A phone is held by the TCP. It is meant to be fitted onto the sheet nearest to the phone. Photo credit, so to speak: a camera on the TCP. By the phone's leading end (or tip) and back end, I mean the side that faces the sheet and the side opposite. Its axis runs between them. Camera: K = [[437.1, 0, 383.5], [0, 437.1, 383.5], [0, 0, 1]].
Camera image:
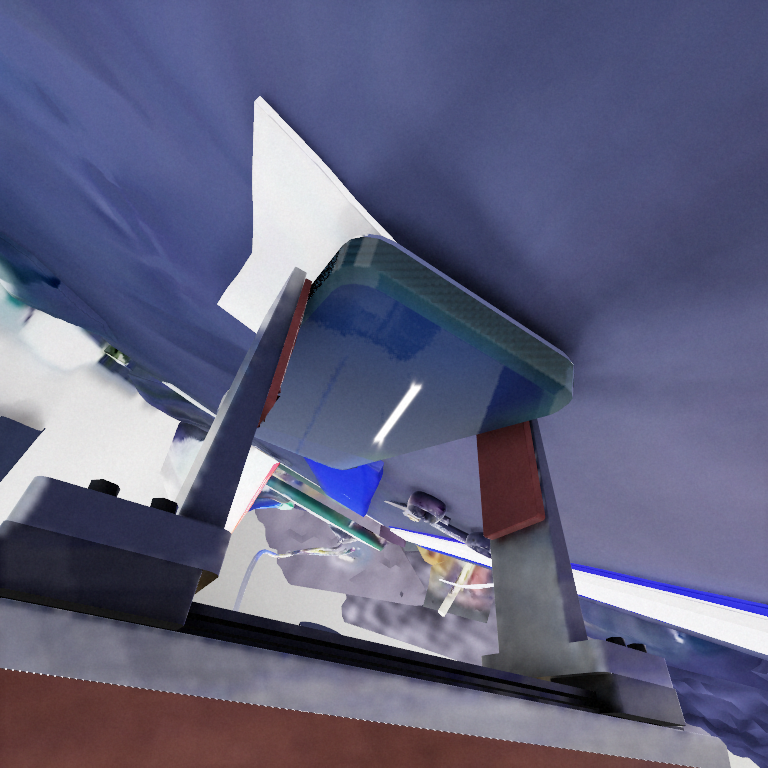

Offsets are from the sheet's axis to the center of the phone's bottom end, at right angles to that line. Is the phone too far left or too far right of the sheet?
right
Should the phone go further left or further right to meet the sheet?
left
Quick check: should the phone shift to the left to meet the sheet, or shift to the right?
It should shift to the left.
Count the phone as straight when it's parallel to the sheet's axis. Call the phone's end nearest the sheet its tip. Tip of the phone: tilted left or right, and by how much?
Left by 12.4°
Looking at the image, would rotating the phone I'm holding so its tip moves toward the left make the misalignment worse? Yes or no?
Yes
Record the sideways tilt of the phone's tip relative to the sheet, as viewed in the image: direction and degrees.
Left, 12.4°
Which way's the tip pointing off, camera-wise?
Away from the camera.
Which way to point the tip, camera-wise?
Toward the camera.
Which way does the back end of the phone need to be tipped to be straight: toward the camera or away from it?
The back end needs to be tipped away from the camera.
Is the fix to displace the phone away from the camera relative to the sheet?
Yes
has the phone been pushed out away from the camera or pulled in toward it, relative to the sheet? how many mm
pulled in toward the camera, 14.1 mm
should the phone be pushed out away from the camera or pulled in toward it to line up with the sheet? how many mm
pushed out away from the camera, 14.1 mm
